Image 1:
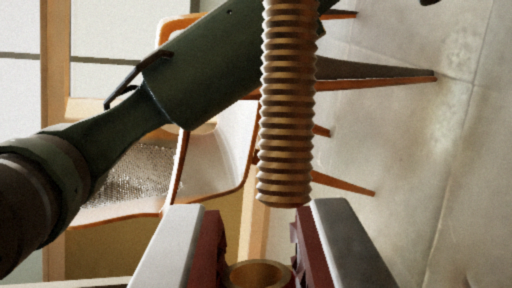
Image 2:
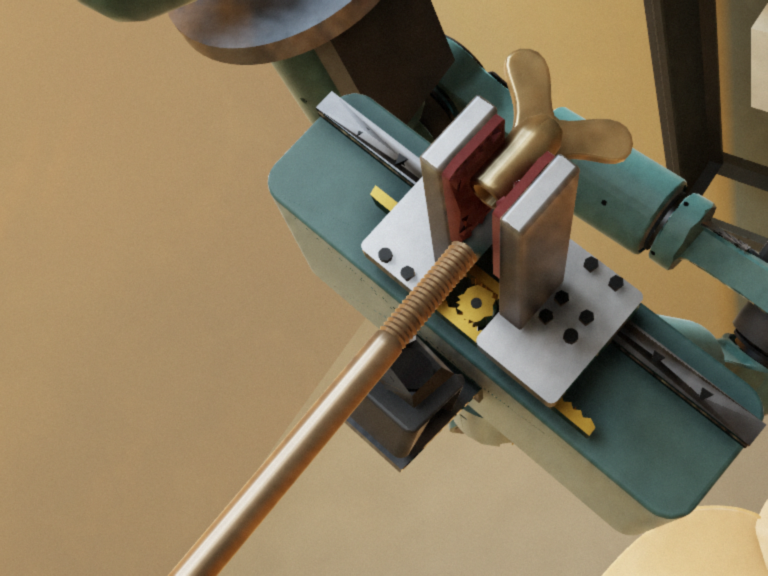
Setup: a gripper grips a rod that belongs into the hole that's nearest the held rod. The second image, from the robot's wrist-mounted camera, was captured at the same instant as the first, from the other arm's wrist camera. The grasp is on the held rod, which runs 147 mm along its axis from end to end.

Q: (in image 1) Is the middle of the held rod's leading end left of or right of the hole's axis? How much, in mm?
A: 3.5 mm right
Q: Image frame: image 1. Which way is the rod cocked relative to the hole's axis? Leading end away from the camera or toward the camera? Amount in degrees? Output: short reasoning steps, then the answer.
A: If it were straight, the rod would be seen about 69° from end-on
It's seen about 81° from end-on
Its rear end leans 81 - 69 = 12° away from the camera, so its leading end points toward the camera
=> 12° toward
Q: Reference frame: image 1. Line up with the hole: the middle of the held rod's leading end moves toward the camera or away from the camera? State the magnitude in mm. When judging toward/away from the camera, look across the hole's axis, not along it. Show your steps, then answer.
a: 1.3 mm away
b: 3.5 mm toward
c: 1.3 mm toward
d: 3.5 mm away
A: Image 1: leading end at (283, 205), hole at (256, 275)
Image 2: leading end at (466, 249), hole at (486, 196)
Let g be the gap along the axis, d the offset away from image 1's camera, and s the offset to the right in image 1
s ≈ 3.5 mm
In image 1 it looks 7.4 mm out along the axis: 0.88 g + 0.47 d - 0.01 s = 7.4
In image 2 it looks 10.7 mm out along the axis: 0.96 g - 0.29 d - 0.07 s = 10.7
Solving: g = 10.3 mm, d = -3.5 mm
=> d
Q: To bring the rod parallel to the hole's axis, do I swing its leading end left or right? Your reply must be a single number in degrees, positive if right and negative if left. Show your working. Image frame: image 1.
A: Leading end at (283, 205)
10 mm back along its center line: (286, 116)
If it were straight, that would be at (280, 118)
The difference has a component of 7.0 px right
At about 9.14 px/mm, that's 7.0 / 9.14 = 0.8 mm
Its rear end leans asin(0.8 / 10) = 5° that way, so its leading end points left
=> +5
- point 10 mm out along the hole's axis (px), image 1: (252, 199)
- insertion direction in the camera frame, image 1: [0.04, 0.97, 0.24]
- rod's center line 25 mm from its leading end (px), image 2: (392, 337)
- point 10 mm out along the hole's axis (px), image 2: (454, 231)
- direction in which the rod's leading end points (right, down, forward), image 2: [0.61, -0.70, 0.36]
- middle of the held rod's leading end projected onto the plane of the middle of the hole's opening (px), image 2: (499, 213)
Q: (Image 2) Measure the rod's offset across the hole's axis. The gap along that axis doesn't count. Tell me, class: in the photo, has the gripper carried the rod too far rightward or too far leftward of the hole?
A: It has carried it too far rightward.
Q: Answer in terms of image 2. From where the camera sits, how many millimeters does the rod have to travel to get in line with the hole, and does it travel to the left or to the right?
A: 4.3 mm, to the left
